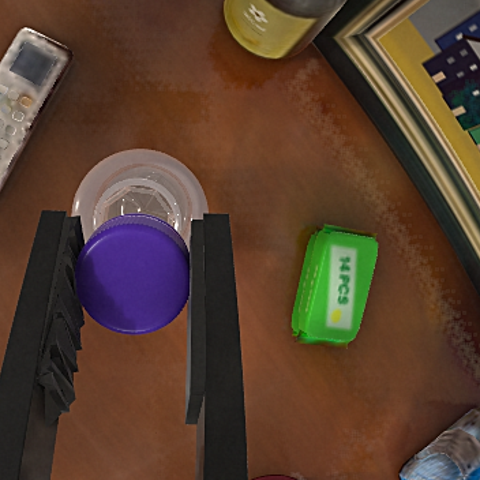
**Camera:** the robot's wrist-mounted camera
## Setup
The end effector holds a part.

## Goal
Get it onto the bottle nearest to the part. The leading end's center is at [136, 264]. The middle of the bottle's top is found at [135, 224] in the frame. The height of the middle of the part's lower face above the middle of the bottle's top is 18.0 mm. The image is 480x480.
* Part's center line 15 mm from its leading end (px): [132, 281]
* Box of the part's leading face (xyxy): [84, 212, 190, 313]
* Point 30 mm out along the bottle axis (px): [131, 230]
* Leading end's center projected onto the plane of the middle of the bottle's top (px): [138, 257]
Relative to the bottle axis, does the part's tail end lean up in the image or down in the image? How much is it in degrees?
Down, 9°
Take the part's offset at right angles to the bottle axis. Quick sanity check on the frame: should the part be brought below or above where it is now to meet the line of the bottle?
Above
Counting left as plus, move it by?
1.0 mm
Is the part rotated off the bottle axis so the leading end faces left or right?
Right
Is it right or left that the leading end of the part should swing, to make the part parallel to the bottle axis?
Left
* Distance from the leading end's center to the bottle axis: 10.3 mm
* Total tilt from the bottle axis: 9°
